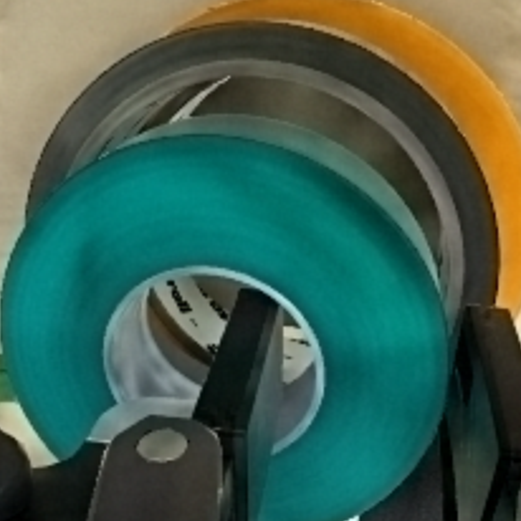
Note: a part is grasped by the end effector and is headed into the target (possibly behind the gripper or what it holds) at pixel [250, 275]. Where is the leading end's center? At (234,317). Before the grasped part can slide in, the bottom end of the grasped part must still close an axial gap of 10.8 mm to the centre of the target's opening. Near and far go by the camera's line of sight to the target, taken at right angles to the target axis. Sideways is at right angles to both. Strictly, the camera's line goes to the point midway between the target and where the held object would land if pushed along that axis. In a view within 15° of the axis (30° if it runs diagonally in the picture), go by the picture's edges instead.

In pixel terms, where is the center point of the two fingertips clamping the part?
(364,352)
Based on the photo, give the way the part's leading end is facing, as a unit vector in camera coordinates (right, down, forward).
[0.09, -0.52, 0.85]
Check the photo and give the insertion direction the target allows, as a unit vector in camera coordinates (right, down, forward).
[0.12, -0.52, 0.85]
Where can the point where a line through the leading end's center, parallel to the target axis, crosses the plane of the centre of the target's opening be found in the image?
(246,293)
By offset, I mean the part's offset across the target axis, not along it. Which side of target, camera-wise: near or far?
Far.
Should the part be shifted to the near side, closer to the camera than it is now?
Yes
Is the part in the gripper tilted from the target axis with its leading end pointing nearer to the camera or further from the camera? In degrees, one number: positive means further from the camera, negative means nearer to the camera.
1
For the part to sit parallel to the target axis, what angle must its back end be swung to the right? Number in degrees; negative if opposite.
-1
